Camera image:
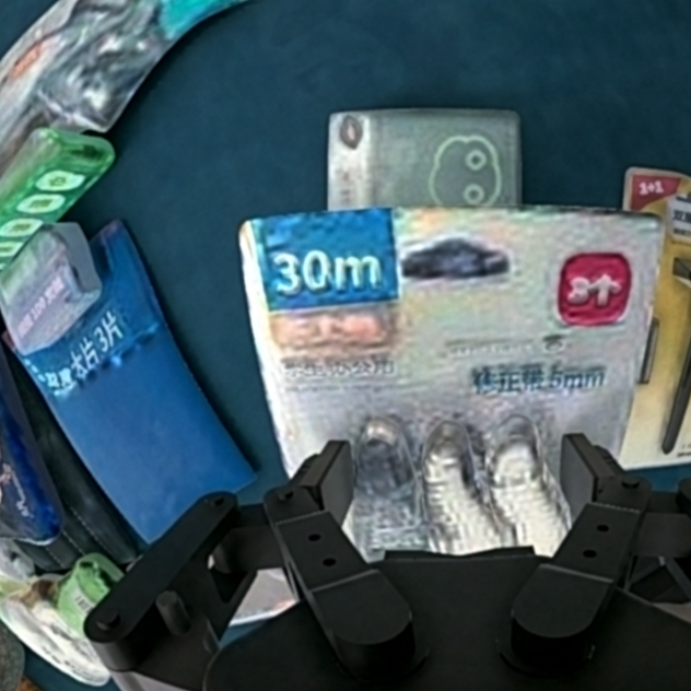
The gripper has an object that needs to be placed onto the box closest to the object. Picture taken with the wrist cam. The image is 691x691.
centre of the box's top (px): (430, 447)
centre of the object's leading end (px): (457, 462)
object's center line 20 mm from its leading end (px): (459, 499)
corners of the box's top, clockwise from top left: (324, 107), (522, 112), (506, 638), (378, 656)
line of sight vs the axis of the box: 27.3°
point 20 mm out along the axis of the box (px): (437, 470)
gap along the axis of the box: 28.3 mm
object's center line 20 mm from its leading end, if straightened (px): (469, 491)
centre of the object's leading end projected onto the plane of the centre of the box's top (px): (445, 430)
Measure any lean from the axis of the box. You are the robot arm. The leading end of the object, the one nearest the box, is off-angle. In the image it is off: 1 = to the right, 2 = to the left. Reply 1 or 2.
1
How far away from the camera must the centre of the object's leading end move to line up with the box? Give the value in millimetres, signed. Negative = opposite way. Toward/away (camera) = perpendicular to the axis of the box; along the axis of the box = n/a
5.5
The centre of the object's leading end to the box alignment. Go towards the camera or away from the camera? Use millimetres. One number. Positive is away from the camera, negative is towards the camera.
5.5
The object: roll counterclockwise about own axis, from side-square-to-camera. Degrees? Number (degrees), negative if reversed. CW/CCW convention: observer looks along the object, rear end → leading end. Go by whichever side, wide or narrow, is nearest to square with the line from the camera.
-1.1
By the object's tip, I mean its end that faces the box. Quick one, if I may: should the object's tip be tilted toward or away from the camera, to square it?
Away
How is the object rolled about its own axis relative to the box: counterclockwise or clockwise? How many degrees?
counterclockwise, 1.2°
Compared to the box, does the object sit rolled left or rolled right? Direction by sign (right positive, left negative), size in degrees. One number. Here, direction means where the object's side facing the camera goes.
-1.2
